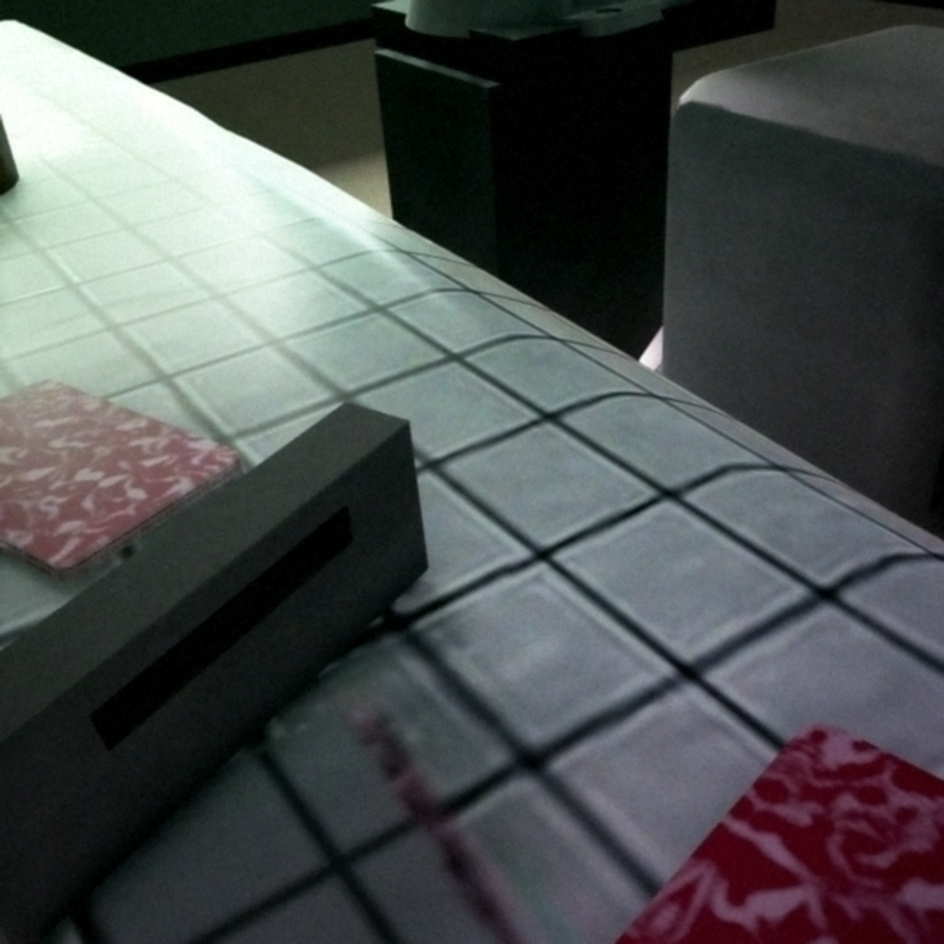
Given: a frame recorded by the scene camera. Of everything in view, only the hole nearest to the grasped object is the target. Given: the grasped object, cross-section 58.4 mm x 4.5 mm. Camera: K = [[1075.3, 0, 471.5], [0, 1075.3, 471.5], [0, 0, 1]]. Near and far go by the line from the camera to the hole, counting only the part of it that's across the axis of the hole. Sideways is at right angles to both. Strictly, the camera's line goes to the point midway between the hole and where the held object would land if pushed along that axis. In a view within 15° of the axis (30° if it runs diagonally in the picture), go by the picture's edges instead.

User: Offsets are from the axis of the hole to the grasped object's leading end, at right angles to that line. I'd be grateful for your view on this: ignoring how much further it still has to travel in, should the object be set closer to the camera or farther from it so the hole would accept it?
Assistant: farther
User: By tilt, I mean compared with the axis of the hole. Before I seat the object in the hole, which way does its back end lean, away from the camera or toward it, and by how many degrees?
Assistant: Toward the camera, by 7 degrees.
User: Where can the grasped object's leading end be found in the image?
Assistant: (701, 851)
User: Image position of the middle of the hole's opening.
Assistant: (238, 617)
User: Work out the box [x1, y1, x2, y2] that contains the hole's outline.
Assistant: [89, 503, 353, 755]
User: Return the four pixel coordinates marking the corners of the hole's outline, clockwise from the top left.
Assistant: (89, 715), (347, 503), (353, 540), (105, 755)
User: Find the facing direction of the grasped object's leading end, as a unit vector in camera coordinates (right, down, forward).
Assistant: [-0.72, -0.32, 0.62]
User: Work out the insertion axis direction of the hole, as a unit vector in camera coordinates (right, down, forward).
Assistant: [-0.83, -0.26, 0.50]
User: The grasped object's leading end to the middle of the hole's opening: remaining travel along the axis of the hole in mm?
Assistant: 89.5 mm
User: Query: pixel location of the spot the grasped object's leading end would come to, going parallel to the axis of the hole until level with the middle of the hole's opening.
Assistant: (223, 627)
